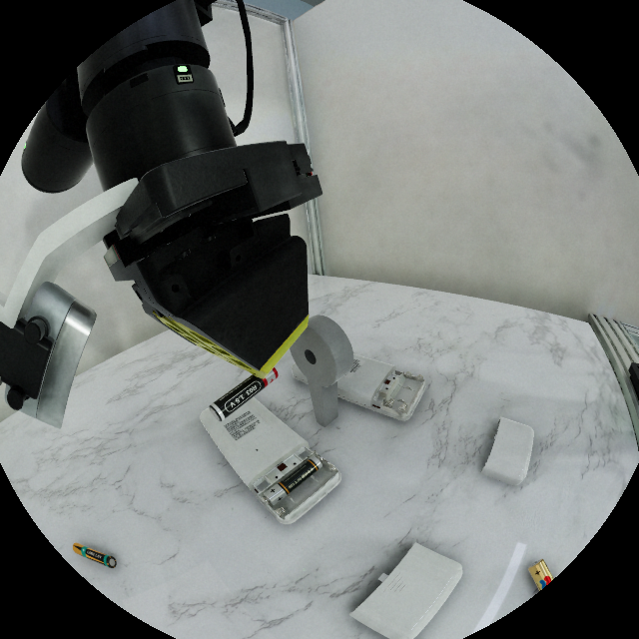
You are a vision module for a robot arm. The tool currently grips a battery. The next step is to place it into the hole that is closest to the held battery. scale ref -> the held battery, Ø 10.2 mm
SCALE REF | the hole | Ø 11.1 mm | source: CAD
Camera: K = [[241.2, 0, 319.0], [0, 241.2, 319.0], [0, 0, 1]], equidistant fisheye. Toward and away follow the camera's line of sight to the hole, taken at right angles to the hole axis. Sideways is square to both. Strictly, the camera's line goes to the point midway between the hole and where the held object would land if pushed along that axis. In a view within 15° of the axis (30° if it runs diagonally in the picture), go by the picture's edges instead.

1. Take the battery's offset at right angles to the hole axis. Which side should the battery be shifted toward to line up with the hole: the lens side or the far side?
the far side

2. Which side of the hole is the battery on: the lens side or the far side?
the lens side

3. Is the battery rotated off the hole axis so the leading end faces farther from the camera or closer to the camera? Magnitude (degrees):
8° farther

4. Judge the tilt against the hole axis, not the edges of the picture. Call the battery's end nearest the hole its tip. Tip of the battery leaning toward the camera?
No

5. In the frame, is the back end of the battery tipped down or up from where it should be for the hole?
down

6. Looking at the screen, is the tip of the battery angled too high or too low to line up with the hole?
Too high

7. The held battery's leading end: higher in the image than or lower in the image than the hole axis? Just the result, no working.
higher

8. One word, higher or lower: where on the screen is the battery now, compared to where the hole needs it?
higher
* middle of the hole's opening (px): (310, 357)
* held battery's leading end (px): (273, 369)
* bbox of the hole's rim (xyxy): [304, 349, 316, 364]
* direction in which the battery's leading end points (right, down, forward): [0.58, -0.40, 0.71]
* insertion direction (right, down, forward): [0.71, -0.36, 0.61]

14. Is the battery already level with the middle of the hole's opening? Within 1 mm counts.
no
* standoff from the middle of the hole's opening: 28.4 mm
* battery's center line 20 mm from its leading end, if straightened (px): (245, 386)
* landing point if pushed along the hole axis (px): (308, 349)
